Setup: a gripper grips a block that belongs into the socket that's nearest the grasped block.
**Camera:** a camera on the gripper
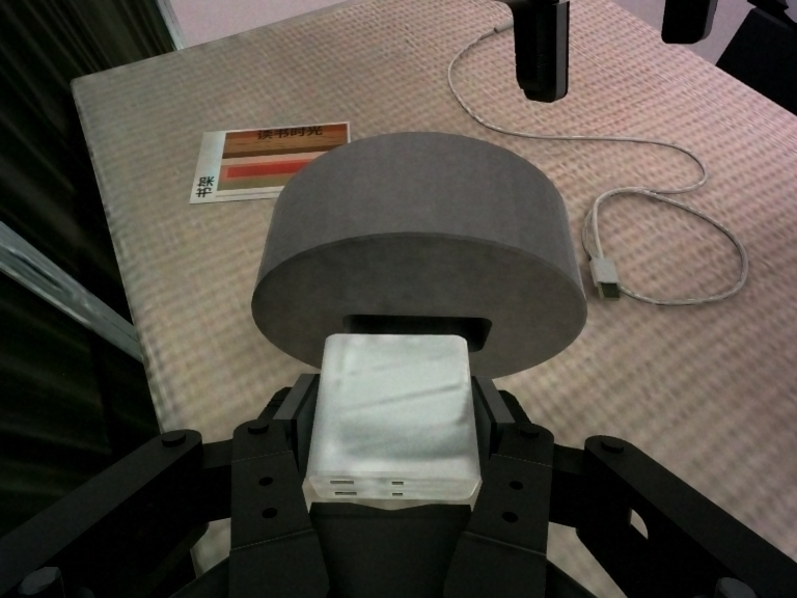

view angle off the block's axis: 58 deg
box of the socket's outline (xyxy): [339, 313, 494, 352]
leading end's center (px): [396, 352]
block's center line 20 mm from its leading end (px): [395, 400]
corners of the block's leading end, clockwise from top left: [324, 331], [468, 333], [459, 371], [333, 369]

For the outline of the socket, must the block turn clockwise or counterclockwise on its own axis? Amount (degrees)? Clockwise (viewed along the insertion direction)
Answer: 1 deg counterclockwise

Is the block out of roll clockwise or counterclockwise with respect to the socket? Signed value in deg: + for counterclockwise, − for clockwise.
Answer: -1
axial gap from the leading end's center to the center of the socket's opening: 9.3 mm

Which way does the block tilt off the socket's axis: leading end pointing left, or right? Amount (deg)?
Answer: 1 deg left

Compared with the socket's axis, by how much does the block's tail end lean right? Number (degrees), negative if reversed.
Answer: 1
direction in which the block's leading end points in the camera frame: [0.01, -0.78, 0.63]

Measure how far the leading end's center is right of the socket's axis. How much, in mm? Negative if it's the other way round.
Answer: -7.6

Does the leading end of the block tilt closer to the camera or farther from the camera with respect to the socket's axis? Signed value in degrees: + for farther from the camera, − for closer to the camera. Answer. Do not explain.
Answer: 9

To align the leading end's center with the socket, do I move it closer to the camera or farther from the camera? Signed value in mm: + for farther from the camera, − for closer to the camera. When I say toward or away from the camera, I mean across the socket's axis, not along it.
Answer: 3.1

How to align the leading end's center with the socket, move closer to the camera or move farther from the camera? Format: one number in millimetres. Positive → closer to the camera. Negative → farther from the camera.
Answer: -3.1
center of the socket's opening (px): [416, 334]
